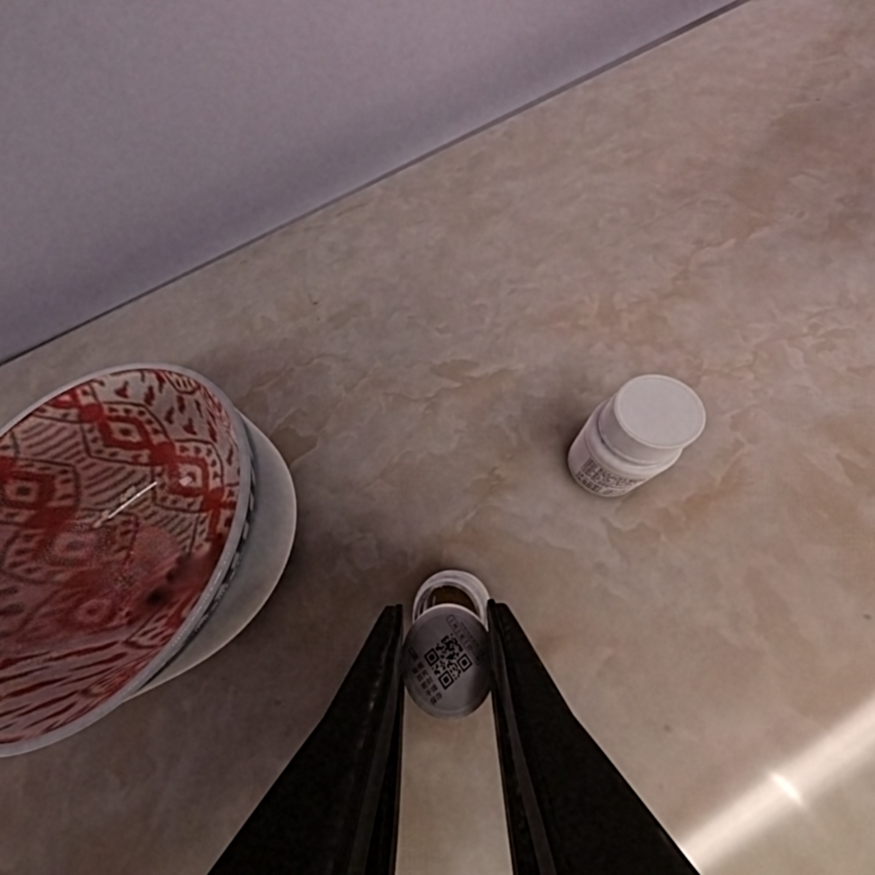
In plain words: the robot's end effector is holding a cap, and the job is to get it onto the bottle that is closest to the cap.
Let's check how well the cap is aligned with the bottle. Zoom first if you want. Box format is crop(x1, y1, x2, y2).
crop(350, 510, 630, 790)
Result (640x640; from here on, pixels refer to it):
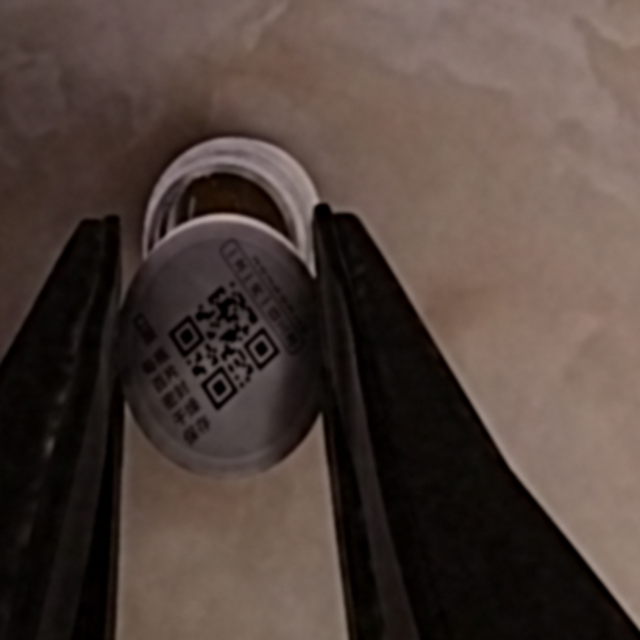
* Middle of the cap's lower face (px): (225, 328)
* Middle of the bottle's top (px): (221, 247)
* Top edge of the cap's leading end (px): (224, 214)
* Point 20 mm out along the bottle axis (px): (203, 267)
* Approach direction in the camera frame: [0.14, 0.38, 0.91]
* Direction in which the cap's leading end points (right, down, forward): [0.04, 0.44, 0.90]
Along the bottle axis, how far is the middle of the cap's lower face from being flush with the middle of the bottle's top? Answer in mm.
Can't tell exactly when looking along the axis: about 0 to 9 mm. A side view would help.
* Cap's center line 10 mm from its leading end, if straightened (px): (216, 346)
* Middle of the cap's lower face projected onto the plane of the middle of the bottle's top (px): (230, 317)
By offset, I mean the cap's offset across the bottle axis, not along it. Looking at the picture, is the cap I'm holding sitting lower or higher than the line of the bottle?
lower
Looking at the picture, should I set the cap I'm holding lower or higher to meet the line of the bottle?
higher
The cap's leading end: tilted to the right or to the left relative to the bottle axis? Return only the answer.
Left
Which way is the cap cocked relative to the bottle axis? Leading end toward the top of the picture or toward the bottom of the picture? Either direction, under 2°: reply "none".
Down
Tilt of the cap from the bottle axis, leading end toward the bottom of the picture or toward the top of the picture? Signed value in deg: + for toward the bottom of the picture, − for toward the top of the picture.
4
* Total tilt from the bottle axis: 6°
